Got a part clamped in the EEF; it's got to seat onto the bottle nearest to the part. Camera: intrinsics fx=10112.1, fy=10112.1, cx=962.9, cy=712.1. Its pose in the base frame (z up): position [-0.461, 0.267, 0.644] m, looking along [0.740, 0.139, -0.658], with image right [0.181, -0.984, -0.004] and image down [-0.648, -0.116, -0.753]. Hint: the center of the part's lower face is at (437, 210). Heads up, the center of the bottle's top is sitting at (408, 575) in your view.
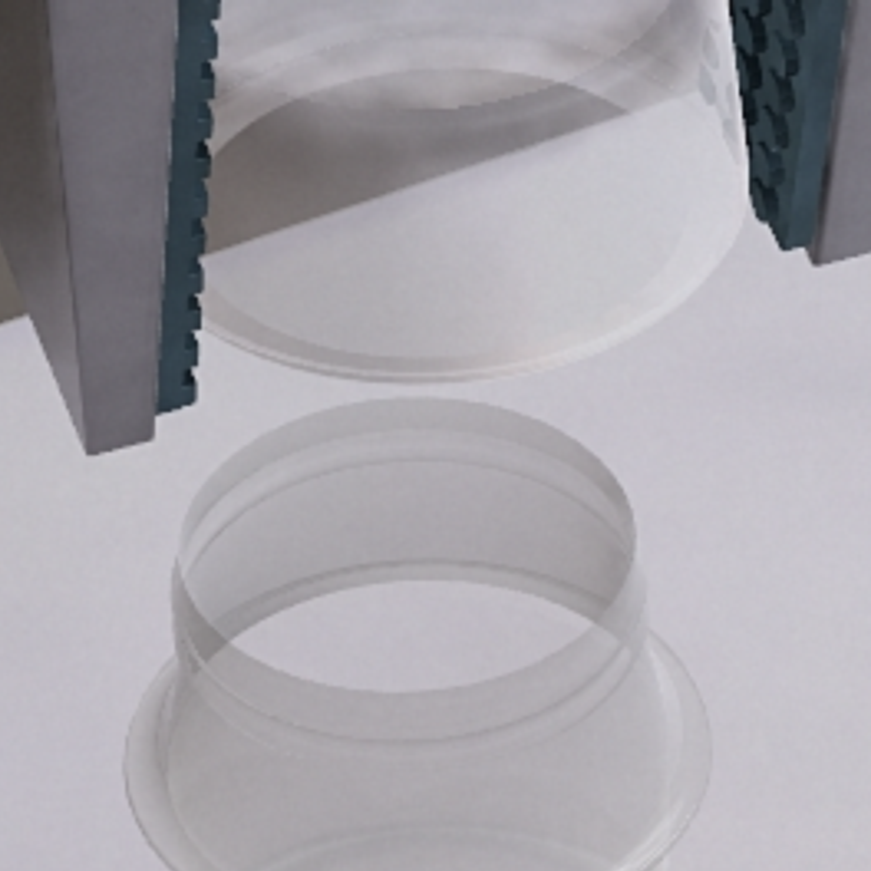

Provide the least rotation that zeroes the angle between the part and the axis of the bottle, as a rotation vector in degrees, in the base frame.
[1, -3, 0]
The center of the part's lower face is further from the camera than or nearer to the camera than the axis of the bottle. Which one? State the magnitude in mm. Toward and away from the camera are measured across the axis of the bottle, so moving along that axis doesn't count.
Nearer, 3.7 mm
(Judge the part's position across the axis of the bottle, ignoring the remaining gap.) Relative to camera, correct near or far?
Far
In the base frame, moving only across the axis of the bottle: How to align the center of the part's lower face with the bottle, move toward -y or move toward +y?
+y
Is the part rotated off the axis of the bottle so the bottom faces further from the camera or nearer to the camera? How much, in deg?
Nearer, 3 degrees
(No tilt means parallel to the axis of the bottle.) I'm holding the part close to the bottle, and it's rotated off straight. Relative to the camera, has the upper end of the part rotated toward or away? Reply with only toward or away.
away
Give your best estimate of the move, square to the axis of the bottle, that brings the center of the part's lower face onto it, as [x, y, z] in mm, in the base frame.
[2.8, 4.1, 0.0]
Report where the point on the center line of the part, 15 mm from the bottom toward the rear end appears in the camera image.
(426, 26)
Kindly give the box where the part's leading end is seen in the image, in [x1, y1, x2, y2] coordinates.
[126, 33, 749, 395]
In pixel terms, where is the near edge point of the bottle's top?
(415, 733)
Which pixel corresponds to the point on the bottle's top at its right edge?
(648, 563)
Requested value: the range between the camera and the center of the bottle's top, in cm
71.1 cm
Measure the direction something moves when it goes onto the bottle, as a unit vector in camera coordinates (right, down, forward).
[0.00, 0.75, 0.66]
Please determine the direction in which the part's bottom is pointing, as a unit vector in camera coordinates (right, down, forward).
[0.02, 0.79, 0.62]
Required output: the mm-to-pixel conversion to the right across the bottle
14.3
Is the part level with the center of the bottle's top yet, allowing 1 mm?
No
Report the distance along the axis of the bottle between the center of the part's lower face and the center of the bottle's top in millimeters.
35.3 mm
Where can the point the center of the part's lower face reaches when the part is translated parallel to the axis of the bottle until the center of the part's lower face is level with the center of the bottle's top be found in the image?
(456, 607)
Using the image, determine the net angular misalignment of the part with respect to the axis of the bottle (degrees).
3 degrees
